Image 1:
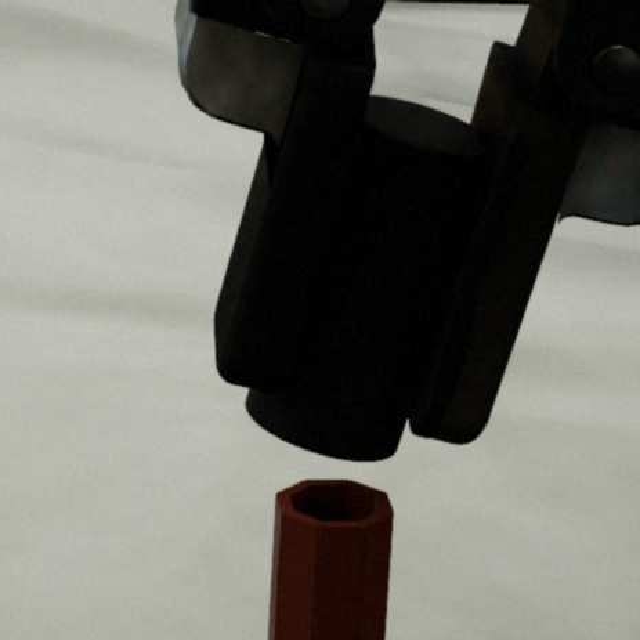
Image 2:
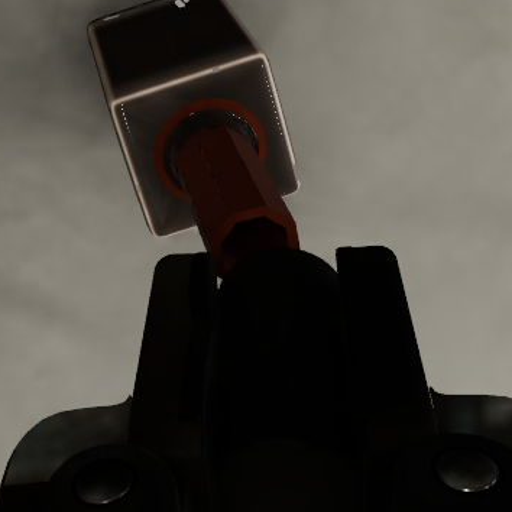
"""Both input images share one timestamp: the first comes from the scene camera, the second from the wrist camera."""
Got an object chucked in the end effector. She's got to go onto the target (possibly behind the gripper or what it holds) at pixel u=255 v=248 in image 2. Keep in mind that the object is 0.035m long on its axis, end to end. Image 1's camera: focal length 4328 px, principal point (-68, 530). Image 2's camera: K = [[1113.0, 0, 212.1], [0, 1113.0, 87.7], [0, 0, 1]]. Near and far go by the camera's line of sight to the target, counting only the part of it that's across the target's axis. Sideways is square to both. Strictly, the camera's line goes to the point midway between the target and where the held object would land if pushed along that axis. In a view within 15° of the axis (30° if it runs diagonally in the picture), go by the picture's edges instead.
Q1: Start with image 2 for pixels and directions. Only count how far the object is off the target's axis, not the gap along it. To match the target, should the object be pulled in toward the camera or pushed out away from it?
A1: Pulled in
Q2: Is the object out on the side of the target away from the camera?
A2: Yes
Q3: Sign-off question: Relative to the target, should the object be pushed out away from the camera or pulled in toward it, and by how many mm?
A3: In toward the camera, 5 mm
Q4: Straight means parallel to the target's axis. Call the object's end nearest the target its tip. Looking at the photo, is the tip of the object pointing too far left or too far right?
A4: It's pointing too far right.
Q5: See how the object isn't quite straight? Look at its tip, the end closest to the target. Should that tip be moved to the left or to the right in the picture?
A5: Left
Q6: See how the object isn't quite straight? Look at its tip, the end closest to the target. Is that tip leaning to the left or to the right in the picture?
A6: Right
